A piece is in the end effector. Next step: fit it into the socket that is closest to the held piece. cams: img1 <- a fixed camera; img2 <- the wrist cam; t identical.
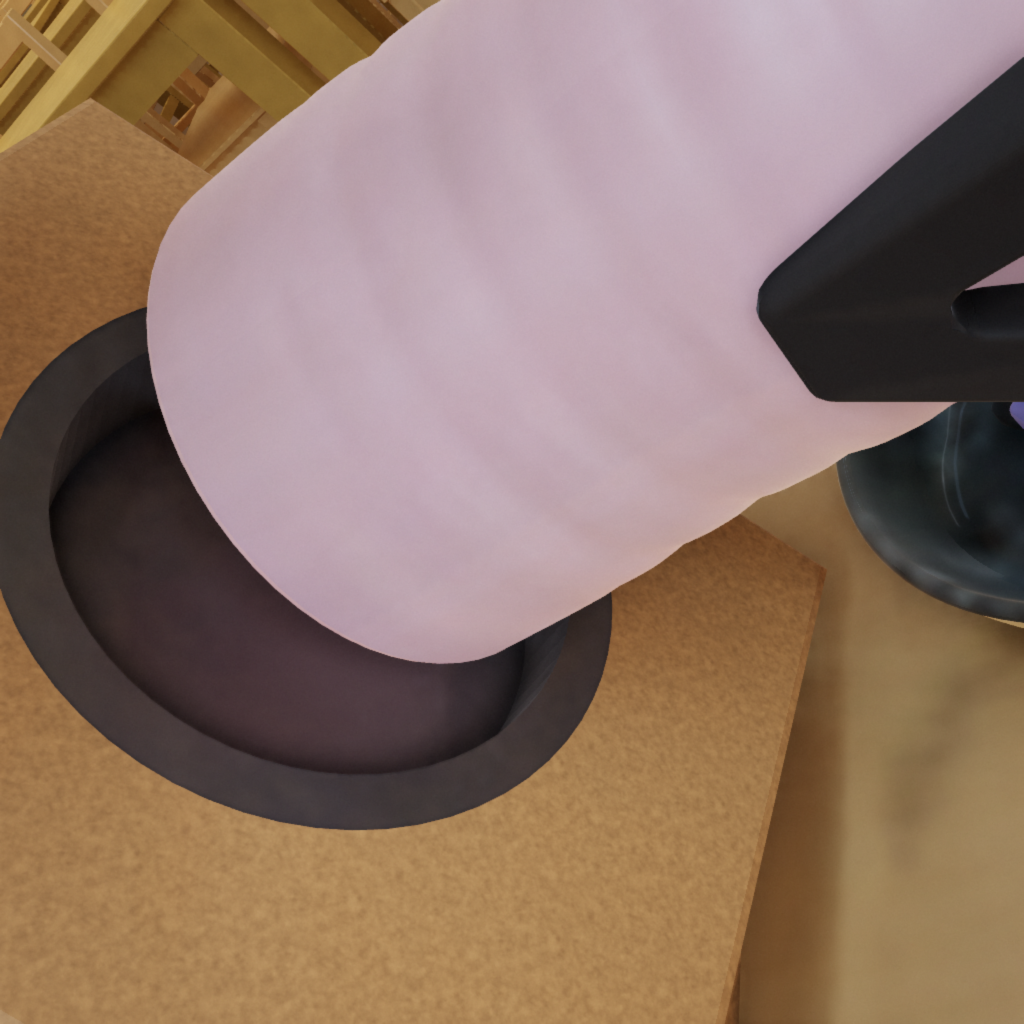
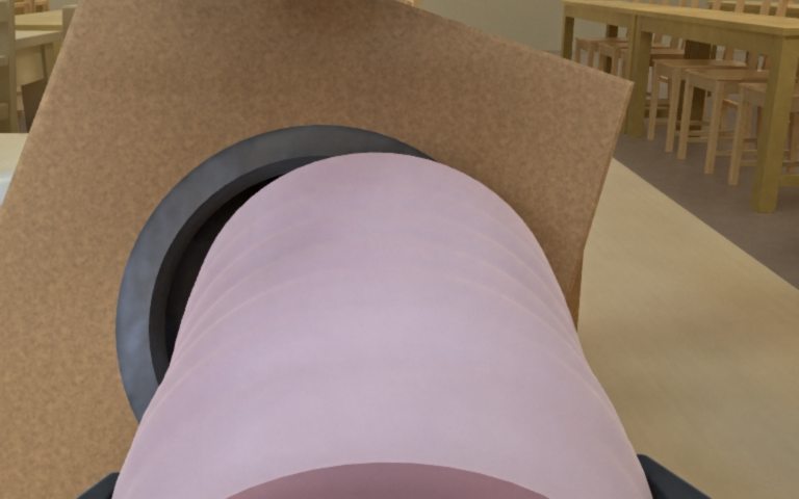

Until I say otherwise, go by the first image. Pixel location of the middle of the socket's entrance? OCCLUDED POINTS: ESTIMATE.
[333, 523]
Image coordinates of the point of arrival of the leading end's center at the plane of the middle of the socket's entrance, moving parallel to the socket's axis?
[355, 467]
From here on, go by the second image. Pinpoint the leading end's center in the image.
[376, 331]
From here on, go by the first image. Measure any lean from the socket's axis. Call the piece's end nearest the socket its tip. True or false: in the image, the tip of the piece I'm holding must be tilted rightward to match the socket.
True
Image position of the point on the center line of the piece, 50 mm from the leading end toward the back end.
[658, 231]
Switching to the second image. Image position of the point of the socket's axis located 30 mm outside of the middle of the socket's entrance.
[319, 325]
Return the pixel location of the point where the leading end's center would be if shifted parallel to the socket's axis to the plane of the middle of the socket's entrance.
[374, 330]
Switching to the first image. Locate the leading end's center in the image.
[386, 408]
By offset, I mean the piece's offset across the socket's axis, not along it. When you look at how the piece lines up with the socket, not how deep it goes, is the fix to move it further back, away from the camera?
No
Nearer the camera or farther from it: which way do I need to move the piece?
Nearer the camera.
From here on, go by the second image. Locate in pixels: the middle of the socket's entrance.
[322, 324]
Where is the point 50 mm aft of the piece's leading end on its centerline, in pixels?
[371, 456]
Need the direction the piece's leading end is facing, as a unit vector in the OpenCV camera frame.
[-0.01, -0.30, 0.95]
